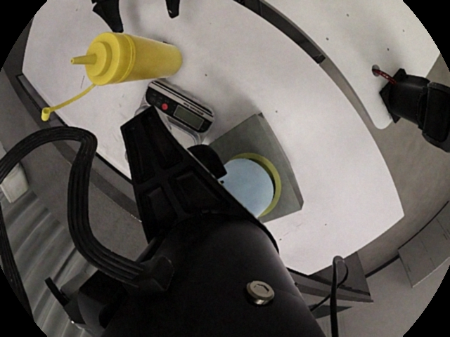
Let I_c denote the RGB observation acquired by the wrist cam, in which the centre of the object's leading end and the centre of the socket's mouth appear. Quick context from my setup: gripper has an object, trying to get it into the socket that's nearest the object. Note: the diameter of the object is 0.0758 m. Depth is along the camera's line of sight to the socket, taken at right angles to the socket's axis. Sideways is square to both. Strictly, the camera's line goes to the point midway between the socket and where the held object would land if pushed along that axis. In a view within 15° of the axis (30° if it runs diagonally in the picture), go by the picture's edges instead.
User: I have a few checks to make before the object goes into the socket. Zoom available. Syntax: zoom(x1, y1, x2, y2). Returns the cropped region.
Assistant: zoom(200, 120, 330, 250)
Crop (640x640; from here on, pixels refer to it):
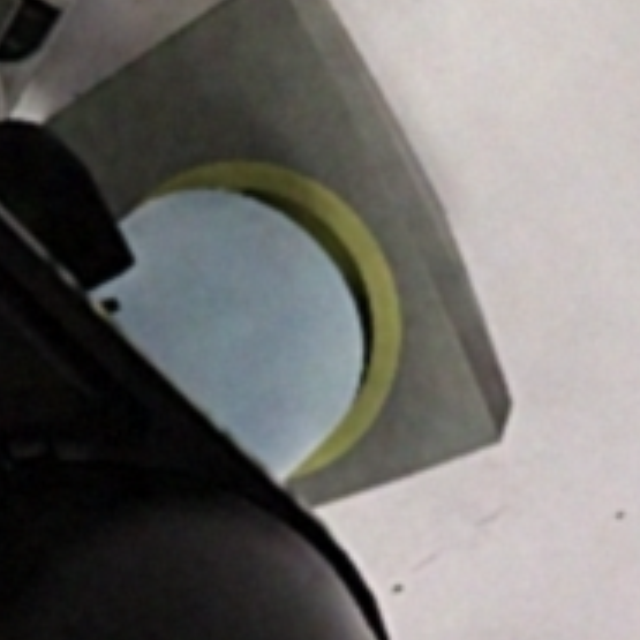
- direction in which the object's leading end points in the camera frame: [0.54, -0.32, 0.78]
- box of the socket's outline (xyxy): [117, 187, 372, 458]
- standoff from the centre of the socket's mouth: 17.8 mm
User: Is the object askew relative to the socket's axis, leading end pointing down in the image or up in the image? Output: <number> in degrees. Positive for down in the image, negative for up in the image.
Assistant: -11
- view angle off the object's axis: 38°
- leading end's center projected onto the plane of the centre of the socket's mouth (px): [247, 320]
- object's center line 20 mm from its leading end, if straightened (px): [184, 348]
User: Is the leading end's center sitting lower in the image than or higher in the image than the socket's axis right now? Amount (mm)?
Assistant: higher, 0.4 mm
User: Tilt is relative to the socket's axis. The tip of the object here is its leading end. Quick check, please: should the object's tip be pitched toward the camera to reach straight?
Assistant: No
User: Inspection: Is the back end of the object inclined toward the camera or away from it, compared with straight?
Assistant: The back end is inclined 9° away from the camera.
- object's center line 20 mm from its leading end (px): [181, 367]
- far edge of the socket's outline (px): [129, 374]
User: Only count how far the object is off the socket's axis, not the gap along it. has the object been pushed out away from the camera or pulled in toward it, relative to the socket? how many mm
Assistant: pulled in toward the camera, 3.6 mm
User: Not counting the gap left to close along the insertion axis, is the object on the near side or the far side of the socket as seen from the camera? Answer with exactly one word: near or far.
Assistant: near
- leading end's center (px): [220, 332]
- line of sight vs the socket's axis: 26°
